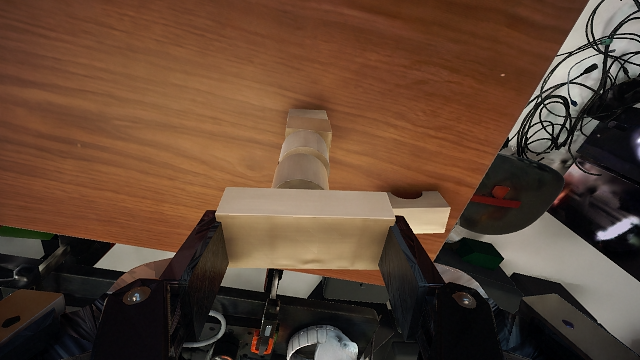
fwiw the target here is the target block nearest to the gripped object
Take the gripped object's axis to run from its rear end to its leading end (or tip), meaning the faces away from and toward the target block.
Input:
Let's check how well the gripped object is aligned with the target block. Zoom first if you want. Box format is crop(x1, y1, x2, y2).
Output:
crop(210, 110, 420, 320)
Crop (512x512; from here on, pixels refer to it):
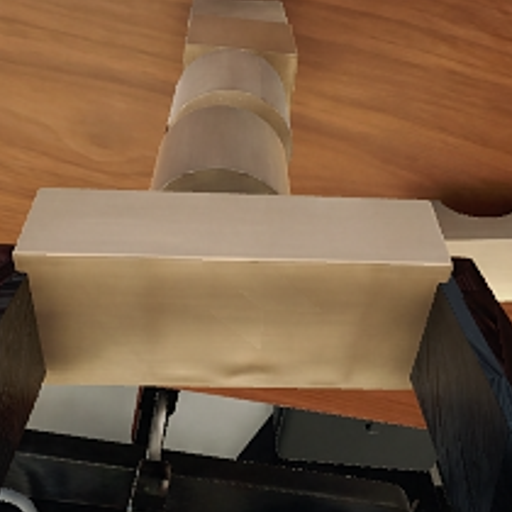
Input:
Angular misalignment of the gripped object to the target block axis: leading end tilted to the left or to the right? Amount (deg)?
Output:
0°
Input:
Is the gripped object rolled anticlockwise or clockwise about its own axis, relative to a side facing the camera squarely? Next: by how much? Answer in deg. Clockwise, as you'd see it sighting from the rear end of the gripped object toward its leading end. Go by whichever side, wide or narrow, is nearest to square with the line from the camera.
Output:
clockwise, 2°
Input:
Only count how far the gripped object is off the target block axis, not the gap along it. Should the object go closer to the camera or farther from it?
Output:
Farther
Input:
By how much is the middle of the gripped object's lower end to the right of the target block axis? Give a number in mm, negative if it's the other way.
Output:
2.8
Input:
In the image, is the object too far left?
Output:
No
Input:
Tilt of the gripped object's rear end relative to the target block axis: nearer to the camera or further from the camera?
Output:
further
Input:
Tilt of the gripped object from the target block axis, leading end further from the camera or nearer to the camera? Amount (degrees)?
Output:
nearer, 8°
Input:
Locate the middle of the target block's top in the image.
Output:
(219, 236)
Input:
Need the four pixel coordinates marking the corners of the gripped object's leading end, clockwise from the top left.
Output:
(38, 184), (431, 197), (398, 320), (59, 313)
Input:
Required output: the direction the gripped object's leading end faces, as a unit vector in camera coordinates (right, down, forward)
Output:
[-0.03, -0.60, 0.80]
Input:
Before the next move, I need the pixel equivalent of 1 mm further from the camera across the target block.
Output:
4.5
